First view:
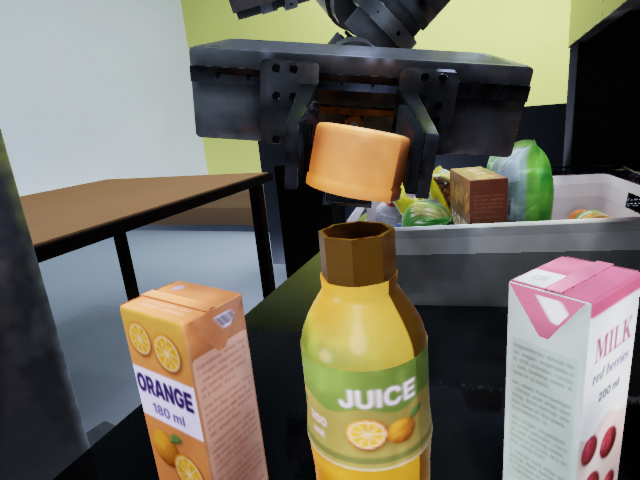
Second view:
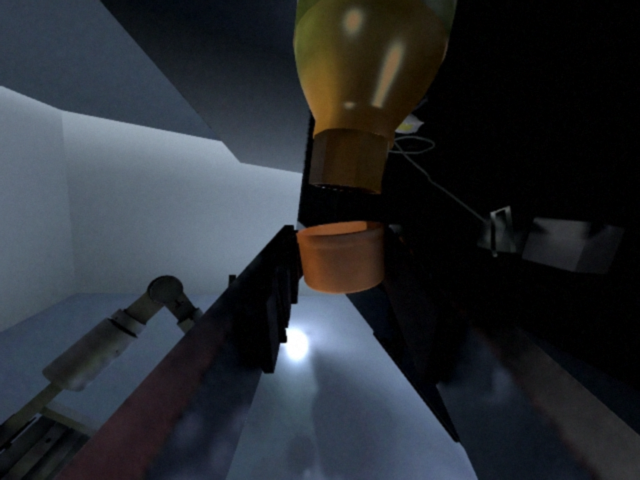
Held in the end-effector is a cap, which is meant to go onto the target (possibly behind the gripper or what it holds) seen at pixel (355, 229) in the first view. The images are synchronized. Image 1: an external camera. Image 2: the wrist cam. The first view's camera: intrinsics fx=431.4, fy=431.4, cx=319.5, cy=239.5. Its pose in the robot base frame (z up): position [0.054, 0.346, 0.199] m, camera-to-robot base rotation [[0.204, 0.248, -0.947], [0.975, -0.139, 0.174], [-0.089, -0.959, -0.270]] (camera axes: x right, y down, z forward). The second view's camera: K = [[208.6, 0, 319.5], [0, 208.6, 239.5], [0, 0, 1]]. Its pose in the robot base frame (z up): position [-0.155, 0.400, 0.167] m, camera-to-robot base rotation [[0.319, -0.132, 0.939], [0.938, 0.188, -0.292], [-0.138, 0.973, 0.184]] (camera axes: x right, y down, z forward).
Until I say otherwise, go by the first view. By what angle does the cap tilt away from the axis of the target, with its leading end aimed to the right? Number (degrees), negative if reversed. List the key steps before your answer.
Leading end at (352, 188)
10 mm back along its center line: (358, 158)
If it were straight, that would be at (350, 157)
The difference has a component of 7.9 px to the right
At about 3.14 px/mm, that's 7.9 / 3.14 = 2.5 mm
Its rear end leans asin(2.5 / 10) = 14° that way, so its leading end points to the left
Answer: -14
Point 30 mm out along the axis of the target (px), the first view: (349, 138)
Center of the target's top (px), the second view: (345, 188)
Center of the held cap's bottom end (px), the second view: (338, 227)
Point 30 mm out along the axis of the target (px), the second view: (332, 270)
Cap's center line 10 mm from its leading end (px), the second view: (341, 254)
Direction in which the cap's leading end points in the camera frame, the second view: [-0.11, -0.98, -0.19]
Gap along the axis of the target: 13.8 mm
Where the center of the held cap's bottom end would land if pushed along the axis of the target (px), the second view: (344, 188)
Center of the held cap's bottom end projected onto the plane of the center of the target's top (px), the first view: (355, 229)
